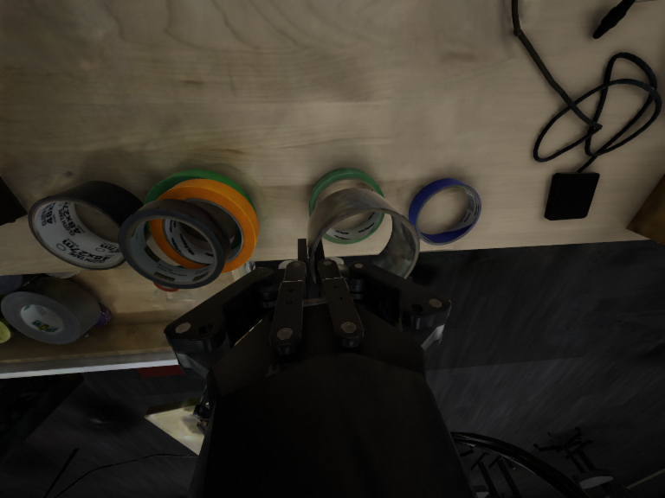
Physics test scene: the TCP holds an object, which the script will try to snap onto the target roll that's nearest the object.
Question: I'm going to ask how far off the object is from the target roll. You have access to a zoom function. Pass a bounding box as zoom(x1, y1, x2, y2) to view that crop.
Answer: zoom(250, 90, 450, 290)
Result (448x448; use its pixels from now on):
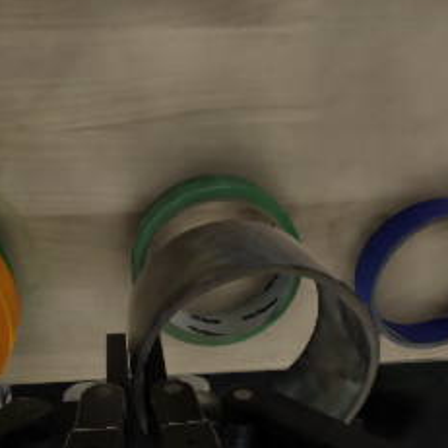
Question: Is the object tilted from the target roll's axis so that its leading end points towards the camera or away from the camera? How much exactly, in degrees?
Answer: away, 1.3°
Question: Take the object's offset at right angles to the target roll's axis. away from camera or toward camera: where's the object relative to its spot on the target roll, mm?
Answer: toward camera, 15.5 mm
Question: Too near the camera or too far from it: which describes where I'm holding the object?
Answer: Too near the camera.
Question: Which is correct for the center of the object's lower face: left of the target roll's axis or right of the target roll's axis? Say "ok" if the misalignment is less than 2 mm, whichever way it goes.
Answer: left
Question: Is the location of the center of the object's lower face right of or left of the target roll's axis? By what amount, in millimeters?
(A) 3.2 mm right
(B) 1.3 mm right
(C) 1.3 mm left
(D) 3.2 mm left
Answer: D
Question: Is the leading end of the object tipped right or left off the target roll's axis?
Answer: left
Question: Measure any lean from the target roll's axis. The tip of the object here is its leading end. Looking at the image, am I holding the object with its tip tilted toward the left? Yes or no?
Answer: Yes
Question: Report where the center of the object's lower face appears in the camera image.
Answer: x=225, y=318
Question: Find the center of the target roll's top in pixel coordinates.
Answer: x=218, y=274
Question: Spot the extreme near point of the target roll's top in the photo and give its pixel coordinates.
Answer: x=191, y=191
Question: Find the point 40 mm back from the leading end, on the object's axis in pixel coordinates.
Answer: x=250, y=369
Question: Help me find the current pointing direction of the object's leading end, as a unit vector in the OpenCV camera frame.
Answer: [-0.14, -0.49, 0.86]
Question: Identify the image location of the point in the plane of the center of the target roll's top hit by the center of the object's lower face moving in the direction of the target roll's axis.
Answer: x=203, y=249
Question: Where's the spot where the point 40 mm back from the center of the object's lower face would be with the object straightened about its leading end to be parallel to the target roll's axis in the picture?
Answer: x=243, y=374
